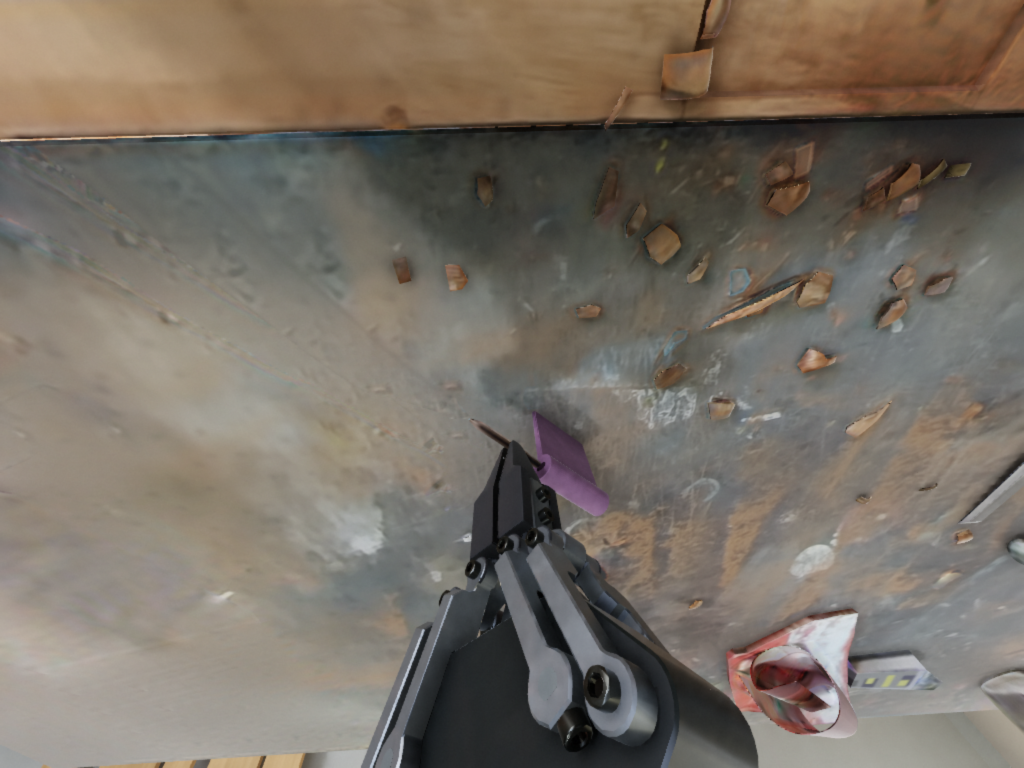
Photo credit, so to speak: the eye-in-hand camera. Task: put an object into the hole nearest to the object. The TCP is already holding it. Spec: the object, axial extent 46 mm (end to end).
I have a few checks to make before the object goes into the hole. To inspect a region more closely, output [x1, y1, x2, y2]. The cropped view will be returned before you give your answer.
[470, 410, 570, 510]
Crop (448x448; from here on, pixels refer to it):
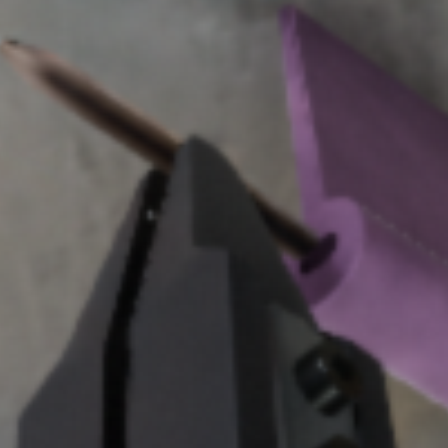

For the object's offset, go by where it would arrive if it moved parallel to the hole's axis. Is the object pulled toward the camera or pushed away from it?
pushed

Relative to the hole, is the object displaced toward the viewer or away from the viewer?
Away from the viewer

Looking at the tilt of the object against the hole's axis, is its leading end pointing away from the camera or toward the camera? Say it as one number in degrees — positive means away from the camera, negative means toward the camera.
2.4

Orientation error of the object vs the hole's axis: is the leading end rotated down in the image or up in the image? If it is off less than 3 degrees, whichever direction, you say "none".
none

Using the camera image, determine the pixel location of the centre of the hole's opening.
x=318, y=253

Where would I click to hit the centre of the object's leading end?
x=307, y=247

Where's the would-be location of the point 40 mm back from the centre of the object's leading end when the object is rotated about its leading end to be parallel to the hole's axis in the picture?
x=33, y=72

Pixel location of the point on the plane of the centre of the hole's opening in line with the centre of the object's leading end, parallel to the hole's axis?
x=308, y=247
